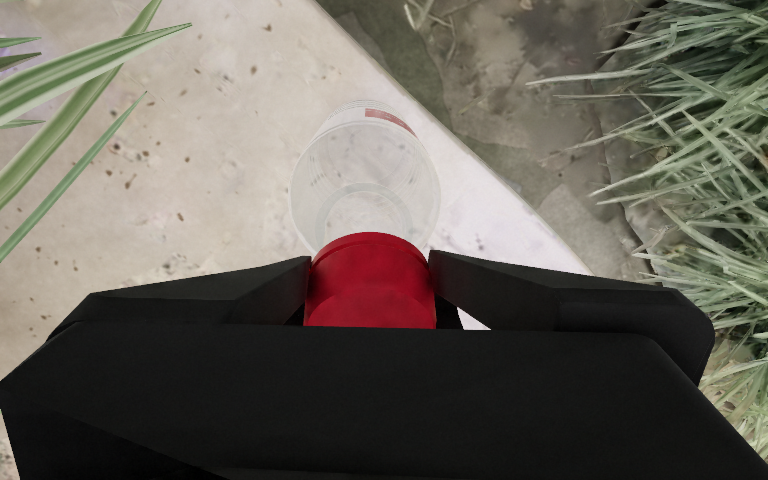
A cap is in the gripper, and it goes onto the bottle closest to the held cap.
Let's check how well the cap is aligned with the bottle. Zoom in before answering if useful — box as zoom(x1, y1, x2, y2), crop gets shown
zoom(290, 170, 480, 360)
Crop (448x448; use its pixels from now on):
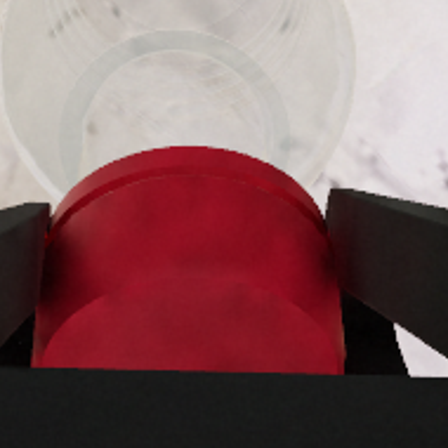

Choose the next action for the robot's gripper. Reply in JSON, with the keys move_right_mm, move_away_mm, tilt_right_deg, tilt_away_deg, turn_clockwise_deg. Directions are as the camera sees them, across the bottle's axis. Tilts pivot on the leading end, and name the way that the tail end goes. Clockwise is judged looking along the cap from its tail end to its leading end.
{"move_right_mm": -1.6, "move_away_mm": 0.1, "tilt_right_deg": 0, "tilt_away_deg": -21, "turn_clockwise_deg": 0}

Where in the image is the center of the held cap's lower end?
(187, 256)

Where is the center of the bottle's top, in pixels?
(174, 183)

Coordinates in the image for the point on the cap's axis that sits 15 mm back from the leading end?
(189, 360)

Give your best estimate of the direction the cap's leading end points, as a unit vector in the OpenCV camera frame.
[-0.03, -0.64, 0.76]

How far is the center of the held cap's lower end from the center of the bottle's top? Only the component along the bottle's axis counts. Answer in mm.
24 mm

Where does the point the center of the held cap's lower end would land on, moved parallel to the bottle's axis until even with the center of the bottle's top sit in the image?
(187, 182)
